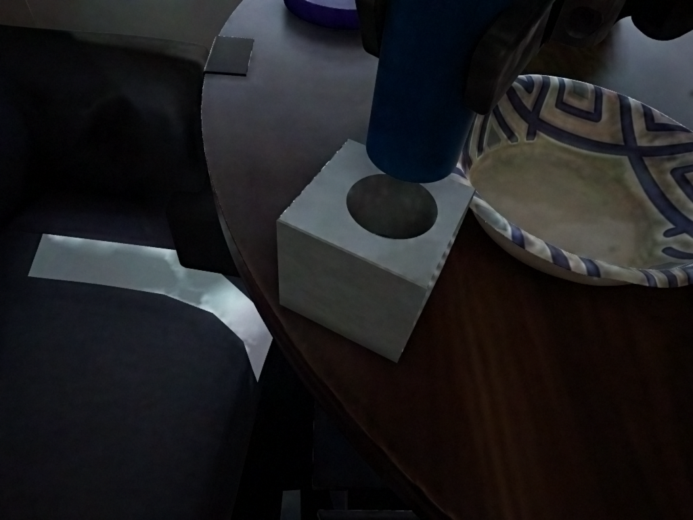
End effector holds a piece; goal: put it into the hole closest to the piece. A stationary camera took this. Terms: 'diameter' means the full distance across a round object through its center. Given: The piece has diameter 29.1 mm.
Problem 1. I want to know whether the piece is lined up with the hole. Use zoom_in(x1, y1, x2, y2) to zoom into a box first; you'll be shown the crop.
zoom_in(220, 0, 640, 420)
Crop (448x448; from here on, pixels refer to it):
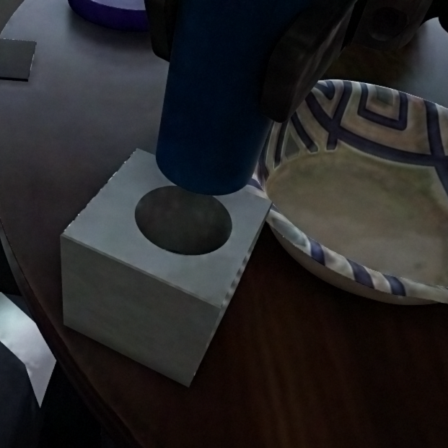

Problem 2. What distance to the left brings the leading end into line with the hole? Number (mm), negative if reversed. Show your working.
Leading end at (204, 163), hole at (183, 218)
Gap along the axis ≈ 21.7 mm
Pushed straight in, it lands at (190, 216)
Its miss has a component of 6.1 px to the right
Scale that way ≈ 3.04 px/mm
Offset = 6.1 / 3.04 = 2.0 mm
So: 2.0

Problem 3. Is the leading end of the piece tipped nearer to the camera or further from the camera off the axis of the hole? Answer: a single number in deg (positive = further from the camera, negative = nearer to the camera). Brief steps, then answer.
If it were straight, the piece would be seen about 54° from end-on
It's seen about 53° from end-on
Its tail end leans 54 - 53 = 1° nearer to the camera, so its leading end points further from the camera
So: 1

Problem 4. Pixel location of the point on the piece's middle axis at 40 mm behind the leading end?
(239, 23)

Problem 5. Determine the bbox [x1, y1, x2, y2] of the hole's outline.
[134, 185, 231, 255]

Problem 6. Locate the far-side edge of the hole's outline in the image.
(191, 187)

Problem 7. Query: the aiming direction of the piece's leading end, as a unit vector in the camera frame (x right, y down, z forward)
[-0.09, 0.61, 0.79]

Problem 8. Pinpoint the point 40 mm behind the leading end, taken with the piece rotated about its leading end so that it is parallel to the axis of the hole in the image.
(240, 22)

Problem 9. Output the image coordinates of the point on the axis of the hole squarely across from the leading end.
(196, 165)
